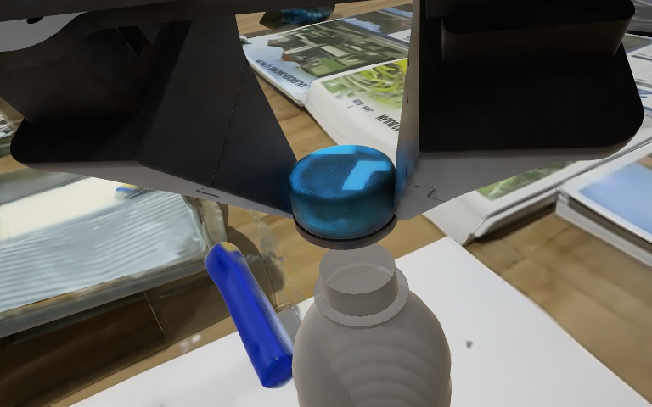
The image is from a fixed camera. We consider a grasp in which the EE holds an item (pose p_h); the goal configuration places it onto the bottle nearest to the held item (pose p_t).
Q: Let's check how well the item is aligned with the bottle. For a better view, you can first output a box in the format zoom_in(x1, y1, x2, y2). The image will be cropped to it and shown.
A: zoom_in(210, 120, 450, 360)
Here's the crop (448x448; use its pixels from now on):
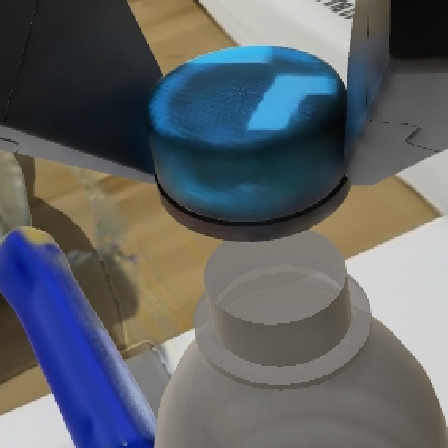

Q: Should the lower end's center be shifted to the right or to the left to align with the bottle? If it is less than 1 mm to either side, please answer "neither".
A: Right

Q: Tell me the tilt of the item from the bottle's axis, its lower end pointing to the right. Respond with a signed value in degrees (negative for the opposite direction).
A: 0

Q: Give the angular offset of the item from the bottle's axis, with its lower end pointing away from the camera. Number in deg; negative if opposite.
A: 1
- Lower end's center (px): (254, 175)
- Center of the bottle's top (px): (274, 270)
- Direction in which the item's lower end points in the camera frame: [0.12, 0.80, 0.59]
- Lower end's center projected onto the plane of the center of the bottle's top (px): (265, 280)
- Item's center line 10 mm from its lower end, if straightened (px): (248, 124)
